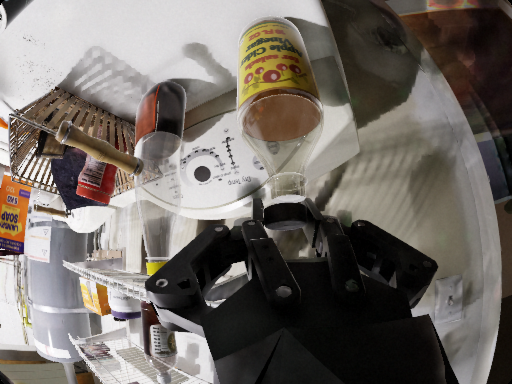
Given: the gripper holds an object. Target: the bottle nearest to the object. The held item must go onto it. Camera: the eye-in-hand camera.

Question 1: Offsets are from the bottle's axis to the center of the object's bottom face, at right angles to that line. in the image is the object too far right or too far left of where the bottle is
too far left
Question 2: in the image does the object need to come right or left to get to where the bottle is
right
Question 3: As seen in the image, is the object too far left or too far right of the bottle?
Too far left
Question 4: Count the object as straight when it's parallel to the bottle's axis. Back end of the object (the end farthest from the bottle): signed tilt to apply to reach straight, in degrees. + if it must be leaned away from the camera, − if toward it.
6°
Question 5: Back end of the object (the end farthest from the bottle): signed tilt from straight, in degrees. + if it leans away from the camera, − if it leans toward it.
-6°
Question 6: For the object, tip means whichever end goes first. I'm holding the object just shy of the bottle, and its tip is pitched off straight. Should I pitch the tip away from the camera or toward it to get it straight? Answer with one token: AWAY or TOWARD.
TOWARD
